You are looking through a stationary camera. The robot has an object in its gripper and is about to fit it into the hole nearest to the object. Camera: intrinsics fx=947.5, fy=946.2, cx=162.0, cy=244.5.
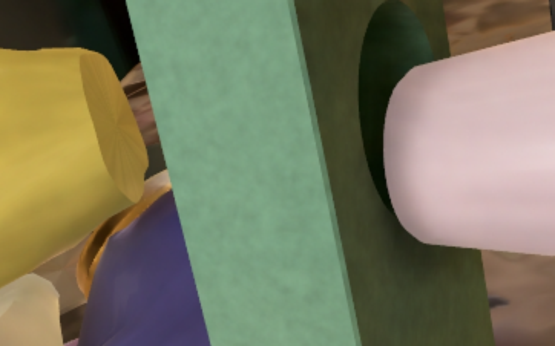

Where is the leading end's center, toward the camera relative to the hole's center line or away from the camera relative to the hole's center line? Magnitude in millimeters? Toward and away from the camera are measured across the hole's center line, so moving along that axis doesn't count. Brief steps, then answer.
Leading end at (415, 156), hole at (404, 112)
Gap along the axis ≈ 0.3 mm
Pushed straight in, it lands at (413, 156)
Its miss has a component of 5.5 px away from the camera
Scale that way ≈ 2.17 px/mm
Offset = 5.5 / 2.17 = 2.5 mm
So: 2.5 mm away
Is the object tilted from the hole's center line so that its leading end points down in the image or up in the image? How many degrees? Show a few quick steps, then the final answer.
Leading end at (415, 156)
20 mm back along its center line: (536, 146)
If it were straight, that would be at (536, 145)
The difference has a component of 1.2 px down in the image
At about 6.28 px/mm, that's 1.2 / 6.28 = 0.2 mm
Its rear end leans asin(0.2 / 20) = 1° that way, so its leading end points up in the image
So: 1° up
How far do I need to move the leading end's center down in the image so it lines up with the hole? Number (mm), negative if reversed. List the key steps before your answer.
Leading end at (415, 156), hole at (404, 112)
Gap along the axis ≈ 0.3 mm
Pushed straight in, it lands at (413, 156)
Its miss has a component of 44.9 px down in the image
Scale that way ≈ 5.87 px/mm
Offset = 44.9 / 5.87 = 7.6 mm
So: -7.6
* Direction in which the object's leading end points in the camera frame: [-0.81, 0.02, 0.59]
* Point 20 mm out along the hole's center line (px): (527, 97)
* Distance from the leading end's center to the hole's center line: 8.1 mm
